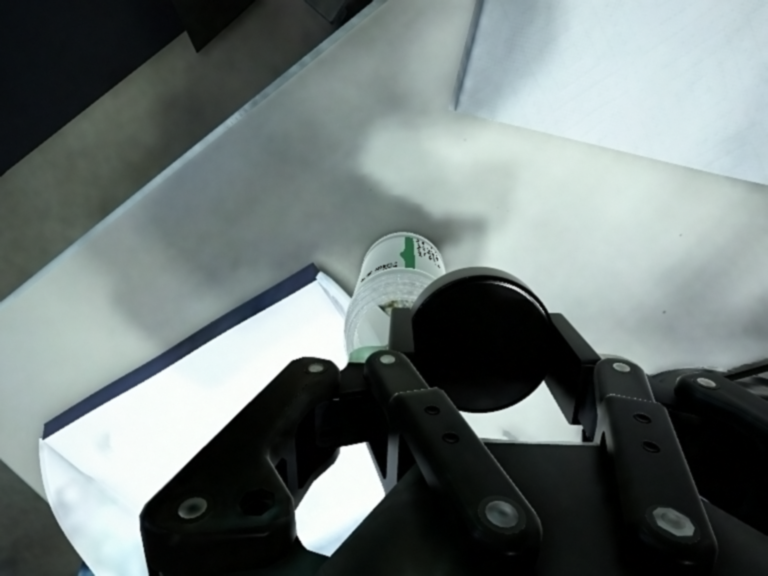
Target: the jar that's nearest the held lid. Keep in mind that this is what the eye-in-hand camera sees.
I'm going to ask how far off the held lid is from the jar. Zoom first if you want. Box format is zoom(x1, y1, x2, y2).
zoom(230, 60, 670, 500)
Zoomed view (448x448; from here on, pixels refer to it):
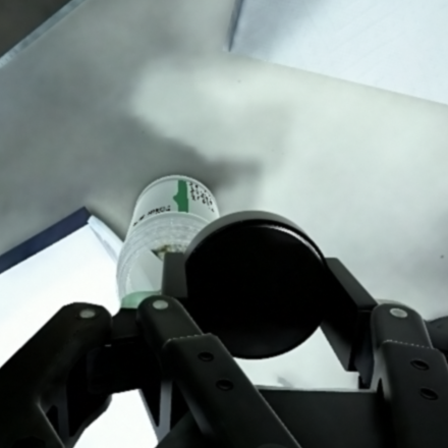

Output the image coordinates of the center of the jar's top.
(174, 291)

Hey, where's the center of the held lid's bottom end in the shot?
(249, 278)

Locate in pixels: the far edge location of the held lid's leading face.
(257, 342)

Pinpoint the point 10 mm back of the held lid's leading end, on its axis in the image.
(253, 289)

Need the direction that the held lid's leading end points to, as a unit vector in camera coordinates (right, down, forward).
[0.05, -0.27, 0.96]

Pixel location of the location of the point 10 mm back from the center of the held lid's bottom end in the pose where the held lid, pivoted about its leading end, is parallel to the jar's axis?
(253, 291)

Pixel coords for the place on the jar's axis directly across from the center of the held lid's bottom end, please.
(174, 299)

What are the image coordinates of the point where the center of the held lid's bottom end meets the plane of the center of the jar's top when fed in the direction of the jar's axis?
(247, 271)

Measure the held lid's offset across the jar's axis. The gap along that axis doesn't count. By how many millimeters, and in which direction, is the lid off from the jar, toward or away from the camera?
3.9 mm toward the camera

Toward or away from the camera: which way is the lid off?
Toward the camera

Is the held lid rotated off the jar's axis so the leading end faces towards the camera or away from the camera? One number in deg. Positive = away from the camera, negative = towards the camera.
2.9

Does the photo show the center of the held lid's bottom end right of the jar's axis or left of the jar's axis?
right

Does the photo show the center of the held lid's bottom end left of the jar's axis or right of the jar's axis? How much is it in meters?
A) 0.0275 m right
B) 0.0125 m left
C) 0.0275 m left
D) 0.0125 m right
A

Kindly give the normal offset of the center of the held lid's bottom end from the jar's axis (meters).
0.0277 m
